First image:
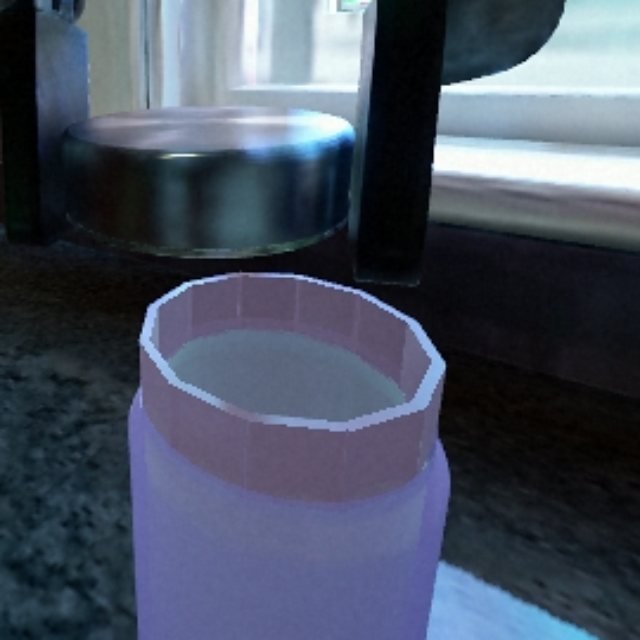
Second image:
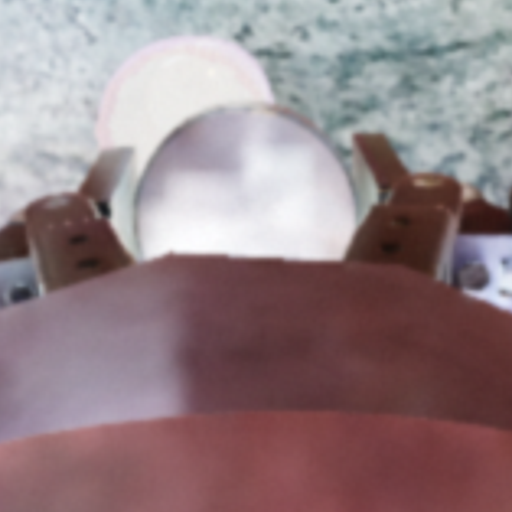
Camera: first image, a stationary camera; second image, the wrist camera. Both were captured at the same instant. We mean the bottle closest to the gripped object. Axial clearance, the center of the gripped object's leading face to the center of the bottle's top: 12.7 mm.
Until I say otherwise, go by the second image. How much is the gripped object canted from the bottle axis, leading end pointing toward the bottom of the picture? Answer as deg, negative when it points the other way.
-0.1
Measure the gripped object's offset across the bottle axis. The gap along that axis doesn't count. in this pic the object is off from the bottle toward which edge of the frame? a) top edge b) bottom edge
b
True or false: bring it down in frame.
False
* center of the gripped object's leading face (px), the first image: [200, 205]
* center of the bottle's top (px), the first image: [279, 331]
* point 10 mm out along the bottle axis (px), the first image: [282, 264]
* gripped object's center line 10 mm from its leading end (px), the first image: [200, 146]
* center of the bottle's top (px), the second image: [181, 134]
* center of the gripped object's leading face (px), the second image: [247, 207]
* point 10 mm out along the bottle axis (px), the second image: [177, 139]
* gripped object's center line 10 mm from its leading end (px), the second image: [246, 217]
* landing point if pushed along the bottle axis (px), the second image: [247, 196]
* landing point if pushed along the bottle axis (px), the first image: [200, 275]
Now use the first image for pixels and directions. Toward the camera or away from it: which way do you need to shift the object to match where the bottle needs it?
Toward
